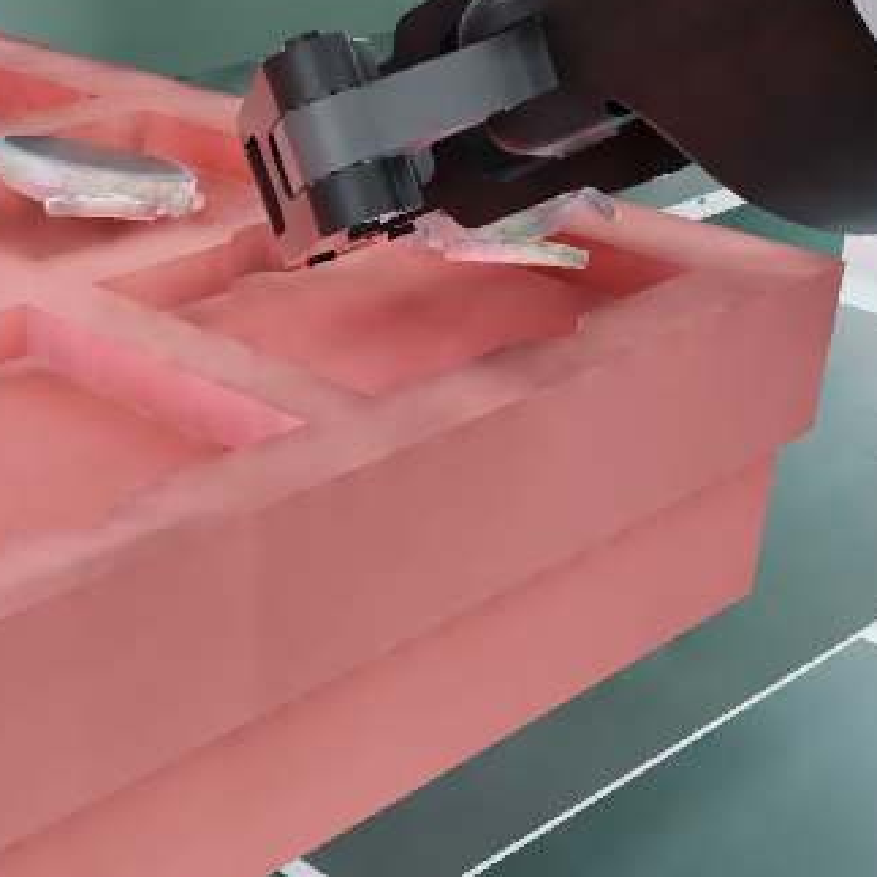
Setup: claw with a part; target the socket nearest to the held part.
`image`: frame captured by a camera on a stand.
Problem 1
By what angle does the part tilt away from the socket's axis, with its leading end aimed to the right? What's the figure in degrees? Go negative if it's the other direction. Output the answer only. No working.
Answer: -3
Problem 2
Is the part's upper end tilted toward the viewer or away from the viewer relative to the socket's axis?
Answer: Toward
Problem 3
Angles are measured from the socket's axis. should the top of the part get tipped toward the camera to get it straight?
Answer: no
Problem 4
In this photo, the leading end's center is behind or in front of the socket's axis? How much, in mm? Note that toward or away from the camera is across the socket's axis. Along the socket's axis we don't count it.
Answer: Behind, 7.7 mm
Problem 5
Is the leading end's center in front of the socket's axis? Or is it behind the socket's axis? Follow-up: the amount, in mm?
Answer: Behind, 7.7 mm
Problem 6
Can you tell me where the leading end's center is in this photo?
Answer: (452, 217)
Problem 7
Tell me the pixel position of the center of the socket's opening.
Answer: (395, 276)
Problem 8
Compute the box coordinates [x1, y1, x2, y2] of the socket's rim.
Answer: [73, 182, 717, 405]
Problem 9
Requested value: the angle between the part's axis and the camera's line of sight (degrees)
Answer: 67 degrees
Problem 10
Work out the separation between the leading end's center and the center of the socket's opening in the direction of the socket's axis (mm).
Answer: 9.5 mm
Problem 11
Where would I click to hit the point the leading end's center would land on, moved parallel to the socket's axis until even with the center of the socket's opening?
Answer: (448, 265)
